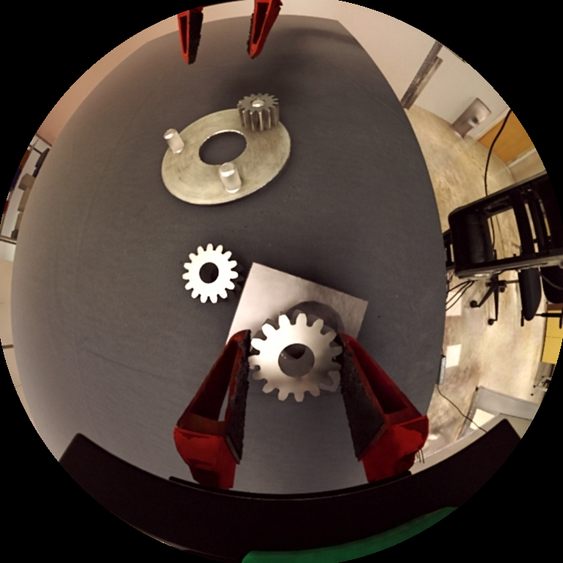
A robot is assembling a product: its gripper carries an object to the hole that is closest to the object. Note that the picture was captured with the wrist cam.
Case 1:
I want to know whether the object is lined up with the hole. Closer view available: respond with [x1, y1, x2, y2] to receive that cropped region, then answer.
[160, 250, 340, 430]
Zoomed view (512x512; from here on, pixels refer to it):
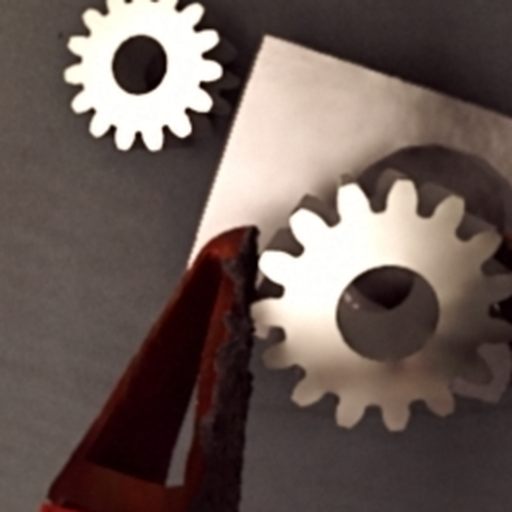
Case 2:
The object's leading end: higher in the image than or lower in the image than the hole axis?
Lower
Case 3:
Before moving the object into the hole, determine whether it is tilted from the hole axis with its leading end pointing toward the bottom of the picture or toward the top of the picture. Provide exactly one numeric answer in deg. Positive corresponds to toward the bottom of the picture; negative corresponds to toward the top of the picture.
1
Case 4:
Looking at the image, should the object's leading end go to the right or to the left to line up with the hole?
Right
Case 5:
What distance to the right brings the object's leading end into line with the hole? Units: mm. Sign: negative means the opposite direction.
12.9
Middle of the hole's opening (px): [431, 242]
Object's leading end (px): [376, 275]
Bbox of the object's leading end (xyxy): [267, 169, 480, 373]
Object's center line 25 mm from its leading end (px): [387, 313]
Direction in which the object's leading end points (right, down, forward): [-0.01, 0.09, 1.00]
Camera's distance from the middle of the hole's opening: 12.5 cm
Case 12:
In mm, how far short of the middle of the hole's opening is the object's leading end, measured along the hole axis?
Hard to tell when looking along the axis: about 1 to 15 mm. A side view would help.
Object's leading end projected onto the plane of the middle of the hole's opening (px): [372, 261]
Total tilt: 1°
